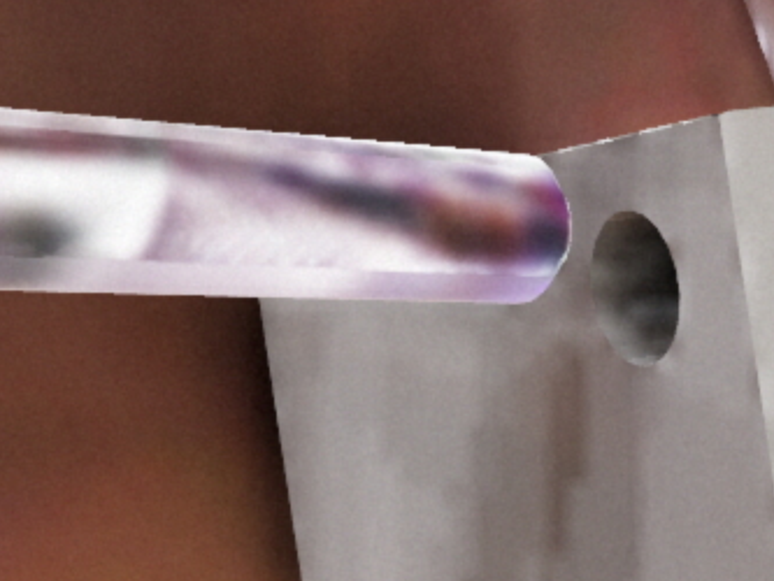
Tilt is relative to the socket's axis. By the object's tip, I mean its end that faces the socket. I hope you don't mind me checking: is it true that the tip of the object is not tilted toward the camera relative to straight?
Yes
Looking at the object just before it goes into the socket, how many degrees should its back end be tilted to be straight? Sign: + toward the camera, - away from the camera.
-4°
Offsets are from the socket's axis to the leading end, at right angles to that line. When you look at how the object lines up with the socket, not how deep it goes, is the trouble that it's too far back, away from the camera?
Yes
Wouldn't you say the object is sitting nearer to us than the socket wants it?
No
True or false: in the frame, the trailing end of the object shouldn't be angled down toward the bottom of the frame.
False
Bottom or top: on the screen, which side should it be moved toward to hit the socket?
bottom
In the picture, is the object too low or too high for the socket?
It's too high in the picture.
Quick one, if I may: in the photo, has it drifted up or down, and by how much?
Up, 6 mm
